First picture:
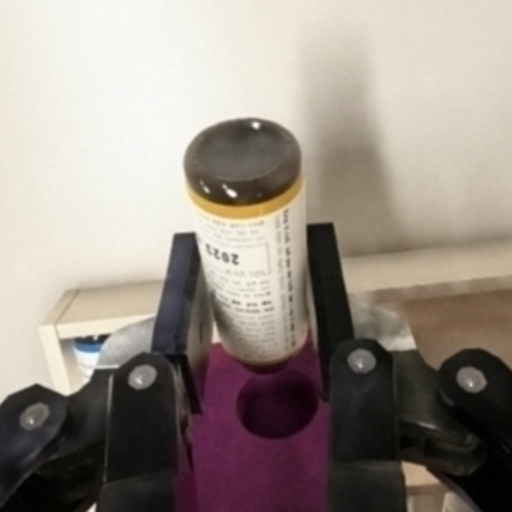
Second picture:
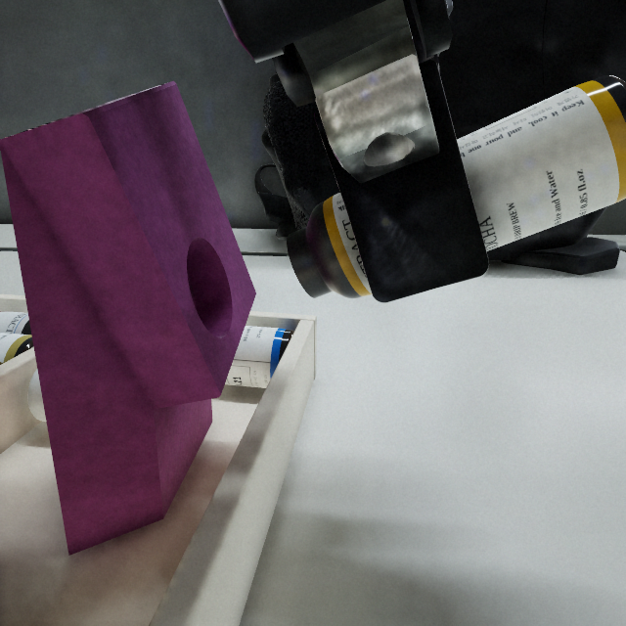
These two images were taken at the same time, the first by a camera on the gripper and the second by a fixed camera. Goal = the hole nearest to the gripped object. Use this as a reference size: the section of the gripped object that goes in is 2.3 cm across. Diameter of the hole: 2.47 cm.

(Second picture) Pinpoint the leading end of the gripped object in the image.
(303, 266)
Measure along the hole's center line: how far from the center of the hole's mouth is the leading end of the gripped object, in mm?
23.2 mm
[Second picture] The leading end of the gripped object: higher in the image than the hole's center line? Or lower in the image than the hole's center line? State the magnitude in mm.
0.2 mm higher
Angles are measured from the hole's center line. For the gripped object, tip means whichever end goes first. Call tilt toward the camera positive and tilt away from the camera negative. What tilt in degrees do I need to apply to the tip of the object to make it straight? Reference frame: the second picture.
+5.7°
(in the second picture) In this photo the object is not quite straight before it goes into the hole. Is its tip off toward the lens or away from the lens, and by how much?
Away from the lens, 5.7°
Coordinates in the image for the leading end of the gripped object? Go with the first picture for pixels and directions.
(265, 348)
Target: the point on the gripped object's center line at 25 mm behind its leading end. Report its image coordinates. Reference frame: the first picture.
(258, 292)
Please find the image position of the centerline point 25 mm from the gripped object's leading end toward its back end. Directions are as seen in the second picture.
(405, 223)
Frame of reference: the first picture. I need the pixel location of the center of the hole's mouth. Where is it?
(277, 401)
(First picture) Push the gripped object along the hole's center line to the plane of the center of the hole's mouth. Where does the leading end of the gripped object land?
(276, 401)
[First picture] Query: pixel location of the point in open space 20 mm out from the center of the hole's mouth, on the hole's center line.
(267, 355)
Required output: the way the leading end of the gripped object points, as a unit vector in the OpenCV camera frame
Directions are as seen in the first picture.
[0.05, 0.71, 0.70]
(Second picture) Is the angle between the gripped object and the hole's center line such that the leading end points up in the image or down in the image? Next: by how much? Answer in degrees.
9.3 deg down
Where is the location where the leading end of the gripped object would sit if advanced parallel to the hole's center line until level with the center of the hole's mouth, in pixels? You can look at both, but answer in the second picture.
(211, 286)
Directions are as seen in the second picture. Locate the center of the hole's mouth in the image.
(211, 287)
